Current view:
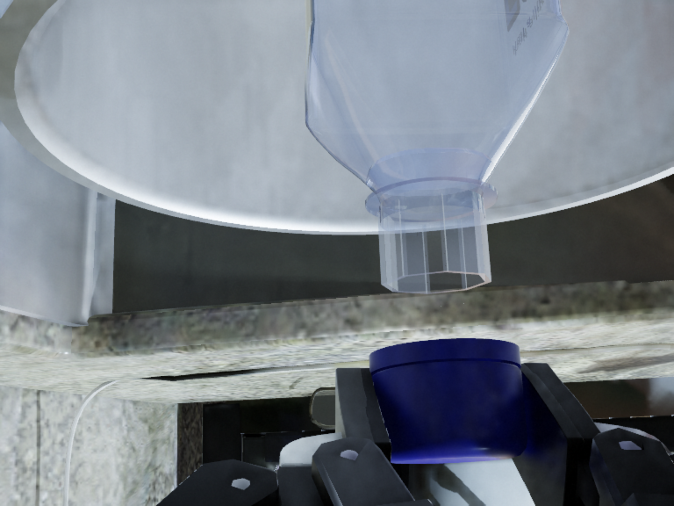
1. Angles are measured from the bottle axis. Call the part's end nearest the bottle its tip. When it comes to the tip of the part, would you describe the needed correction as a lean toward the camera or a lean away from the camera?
Toward
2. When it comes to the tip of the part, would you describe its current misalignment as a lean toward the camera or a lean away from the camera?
Away
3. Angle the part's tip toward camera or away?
toward
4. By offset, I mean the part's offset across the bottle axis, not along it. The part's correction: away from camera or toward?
Away from the camera.
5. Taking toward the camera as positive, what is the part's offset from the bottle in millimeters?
15.3 mm
